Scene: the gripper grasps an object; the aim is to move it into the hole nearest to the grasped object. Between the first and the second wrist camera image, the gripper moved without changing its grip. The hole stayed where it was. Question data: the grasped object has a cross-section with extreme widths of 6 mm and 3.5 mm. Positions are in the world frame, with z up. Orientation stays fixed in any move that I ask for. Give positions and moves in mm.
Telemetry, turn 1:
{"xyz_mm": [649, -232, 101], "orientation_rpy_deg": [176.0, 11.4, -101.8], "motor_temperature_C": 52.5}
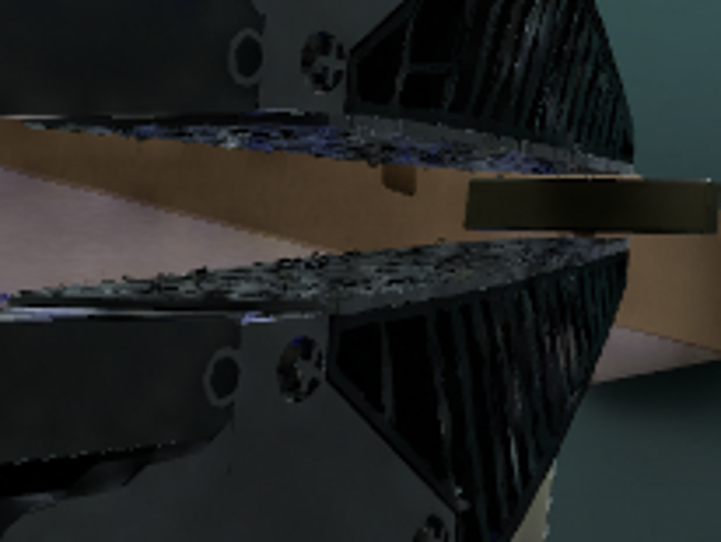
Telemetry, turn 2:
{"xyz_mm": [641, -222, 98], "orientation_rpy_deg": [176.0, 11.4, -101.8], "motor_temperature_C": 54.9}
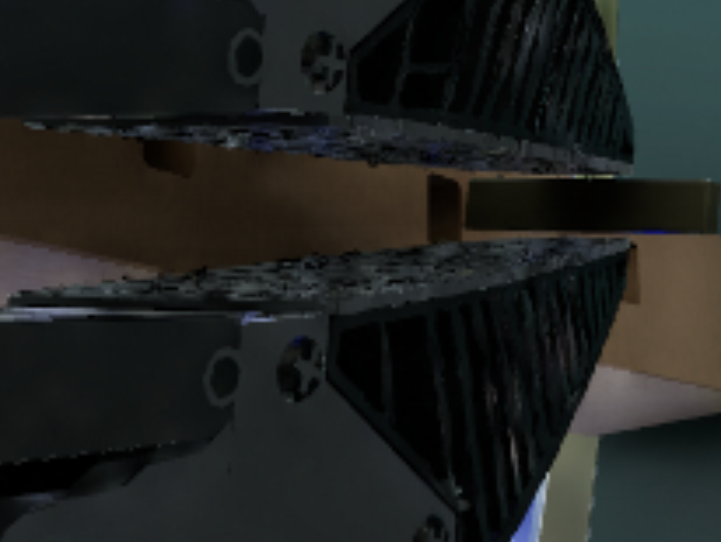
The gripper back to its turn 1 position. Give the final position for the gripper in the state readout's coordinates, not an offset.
[649, -232, 101]
